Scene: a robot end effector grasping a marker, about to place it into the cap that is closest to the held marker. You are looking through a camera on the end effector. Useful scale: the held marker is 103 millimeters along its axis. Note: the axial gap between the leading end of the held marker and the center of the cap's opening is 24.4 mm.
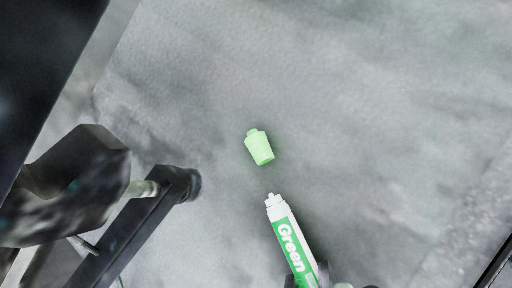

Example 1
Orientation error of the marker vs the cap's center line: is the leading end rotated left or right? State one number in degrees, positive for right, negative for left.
1
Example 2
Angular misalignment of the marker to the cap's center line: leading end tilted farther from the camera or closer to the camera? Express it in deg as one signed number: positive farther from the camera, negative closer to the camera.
1
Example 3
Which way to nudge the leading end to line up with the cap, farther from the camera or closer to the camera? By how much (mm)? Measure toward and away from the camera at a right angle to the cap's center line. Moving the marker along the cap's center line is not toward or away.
Hard to tell from this view: probably between 0.0 mm and 19.0 mm farther. A closer look or another angle would help.
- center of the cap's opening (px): (266, 161)
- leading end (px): (269, 193)
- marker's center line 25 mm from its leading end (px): (284, 224)
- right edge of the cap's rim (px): (273, 157)
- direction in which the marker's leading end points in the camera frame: [-0.41, -0.87, 0.28]
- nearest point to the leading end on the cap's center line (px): (279, 188)
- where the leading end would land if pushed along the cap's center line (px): (256, 164)
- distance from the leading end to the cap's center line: 9.2 mm
